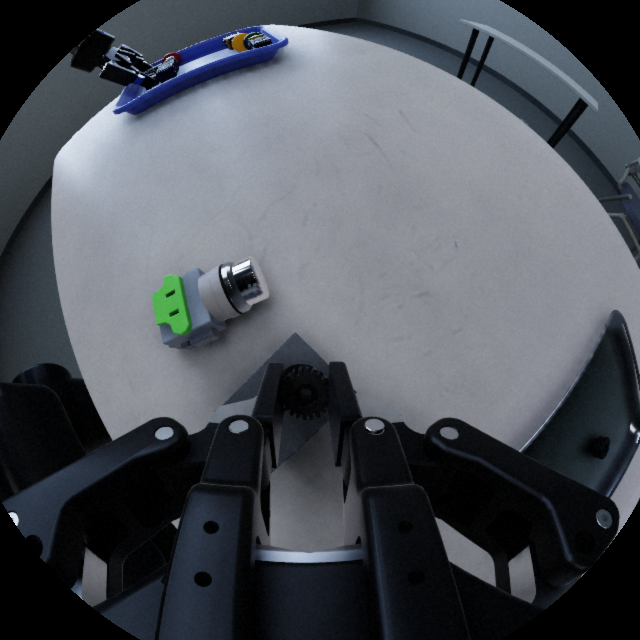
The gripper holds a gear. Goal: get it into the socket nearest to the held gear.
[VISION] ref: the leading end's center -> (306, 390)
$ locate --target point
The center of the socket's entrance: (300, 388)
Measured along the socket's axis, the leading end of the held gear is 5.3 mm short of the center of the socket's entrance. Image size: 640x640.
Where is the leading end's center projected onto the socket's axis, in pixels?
(299, 389)
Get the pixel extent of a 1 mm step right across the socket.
2.1
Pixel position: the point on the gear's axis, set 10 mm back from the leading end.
(306, 394)
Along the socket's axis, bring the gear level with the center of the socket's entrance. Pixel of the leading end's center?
(307, 389)
